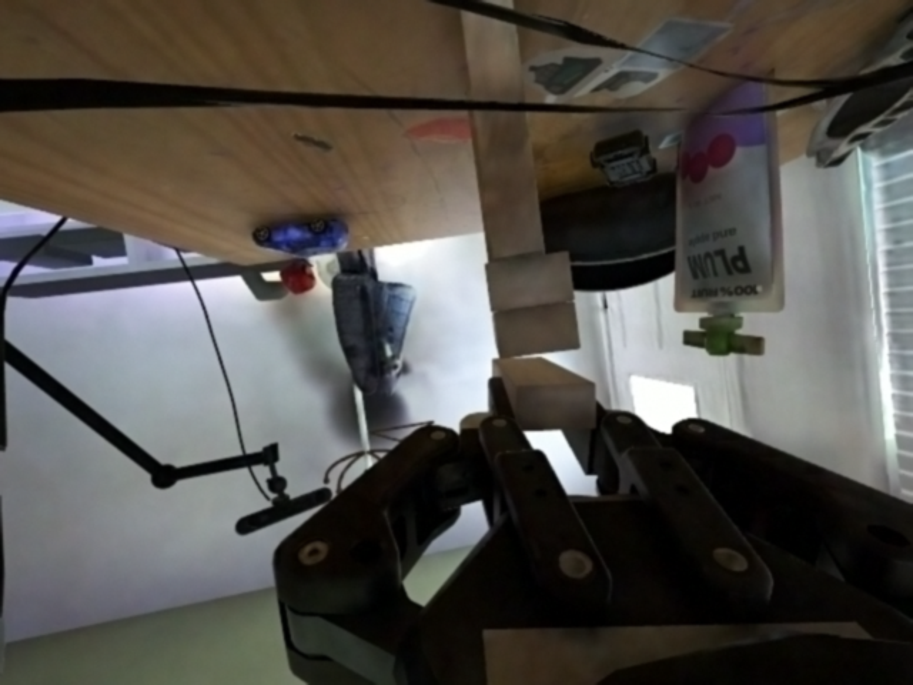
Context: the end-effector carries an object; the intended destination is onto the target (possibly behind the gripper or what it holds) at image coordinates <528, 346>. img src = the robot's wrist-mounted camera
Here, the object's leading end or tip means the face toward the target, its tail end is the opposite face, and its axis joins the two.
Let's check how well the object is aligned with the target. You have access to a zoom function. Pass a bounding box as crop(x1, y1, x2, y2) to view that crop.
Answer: crop(480, 300, 630, 450)
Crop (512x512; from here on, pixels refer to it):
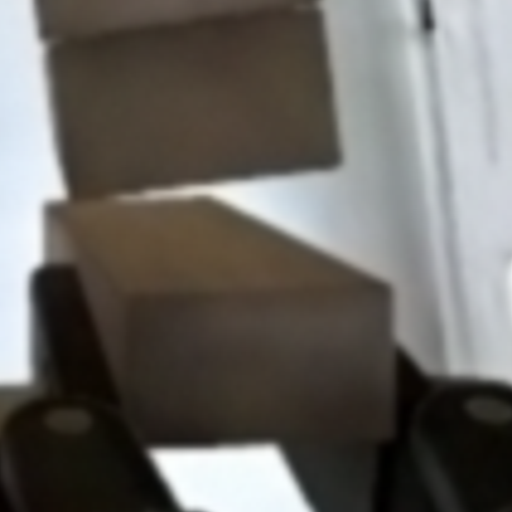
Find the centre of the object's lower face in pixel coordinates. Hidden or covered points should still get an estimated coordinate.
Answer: [178, 232]
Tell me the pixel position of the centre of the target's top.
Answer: [166, 161]
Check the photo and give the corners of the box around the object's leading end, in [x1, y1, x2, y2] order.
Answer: [41, 194, 396, 293]
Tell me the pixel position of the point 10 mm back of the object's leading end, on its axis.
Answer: [180, 318]
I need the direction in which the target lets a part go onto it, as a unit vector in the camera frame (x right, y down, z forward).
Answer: [-0.14, -0.99, -0.04]
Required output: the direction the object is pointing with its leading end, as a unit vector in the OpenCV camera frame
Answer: [-0.03, -1.00, -0.07]
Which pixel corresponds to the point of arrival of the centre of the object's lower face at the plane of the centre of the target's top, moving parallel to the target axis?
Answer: [169, 160]
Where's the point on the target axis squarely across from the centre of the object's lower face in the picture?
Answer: [175, 233]
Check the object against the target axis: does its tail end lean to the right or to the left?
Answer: Left
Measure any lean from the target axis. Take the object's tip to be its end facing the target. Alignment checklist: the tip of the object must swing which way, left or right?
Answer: left
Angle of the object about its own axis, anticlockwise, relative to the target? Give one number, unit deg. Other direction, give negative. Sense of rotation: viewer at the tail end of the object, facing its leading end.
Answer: -5
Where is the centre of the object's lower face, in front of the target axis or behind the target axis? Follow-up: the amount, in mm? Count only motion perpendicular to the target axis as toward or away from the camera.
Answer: Hard to tell from this view: probably between 21 mm in front and 9 mm behind. A closer look or another angle would help.
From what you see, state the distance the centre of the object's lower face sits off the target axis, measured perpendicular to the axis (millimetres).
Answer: 1 mm
